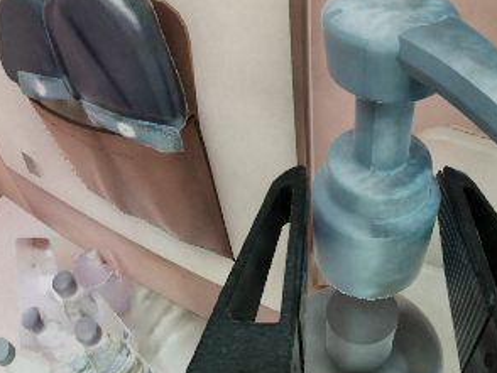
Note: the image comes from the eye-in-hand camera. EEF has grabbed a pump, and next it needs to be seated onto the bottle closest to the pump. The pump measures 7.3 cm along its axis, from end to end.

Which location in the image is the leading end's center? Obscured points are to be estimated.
(369, 252)
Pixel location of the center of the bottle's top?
(362, 311)
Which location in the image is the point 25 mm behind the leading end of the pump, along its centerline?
(376, 190)
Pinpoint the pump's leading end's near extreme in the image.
(363, 300)
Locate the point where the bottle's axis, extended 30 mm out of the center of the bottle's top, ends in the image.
(368, 262)
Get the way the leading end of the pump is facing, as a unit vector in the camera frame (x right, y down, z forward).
[-0.02, 0.74, 0.68]
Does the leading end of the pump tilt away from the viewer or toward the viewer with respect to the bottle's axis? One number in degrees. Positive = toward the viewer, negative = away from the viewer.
0
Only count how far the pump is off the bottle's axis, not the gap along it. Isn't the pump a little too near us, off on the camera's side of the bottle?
No
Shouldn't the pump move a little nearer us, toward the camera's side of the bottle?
Yes
